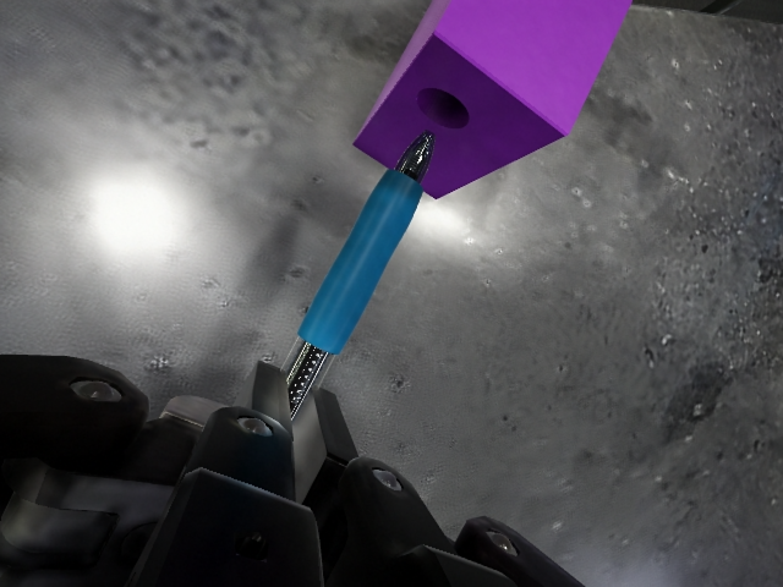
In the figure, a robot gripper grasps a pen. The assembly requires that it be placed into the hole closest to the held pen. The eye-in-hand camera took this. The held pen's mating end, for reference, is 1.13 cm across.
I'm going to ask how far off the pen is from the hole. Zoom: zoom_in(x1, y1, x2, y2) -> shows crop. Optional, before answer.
zoom_in(300, 10, 560, 270)
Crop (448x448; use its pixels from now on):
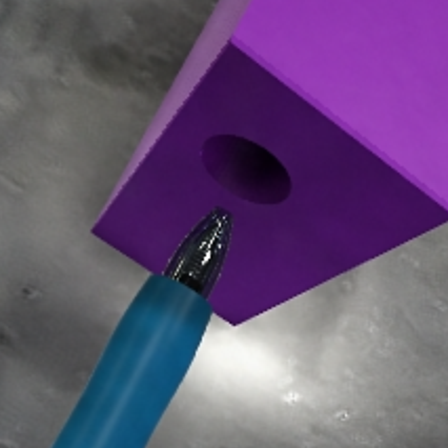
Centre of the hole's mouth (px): (245, 171)
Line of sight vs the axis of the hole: 59°
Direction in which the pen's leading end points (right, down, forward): [0.46, -0.89, 0.02]
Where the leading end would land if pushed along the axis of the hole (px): (249, 165)
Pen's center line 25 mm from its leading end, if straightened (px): (138, 374)
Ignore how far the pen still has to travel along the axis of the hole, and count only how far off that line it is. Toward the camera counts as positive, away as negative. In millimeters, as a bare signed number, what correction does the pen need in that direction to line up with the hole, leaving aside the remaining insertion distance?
-1.6
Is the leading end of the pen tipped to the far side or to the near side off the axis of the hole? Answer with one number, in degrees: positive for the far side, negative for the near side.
-7
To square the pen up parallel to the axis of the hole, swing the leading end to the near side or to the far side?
Far side
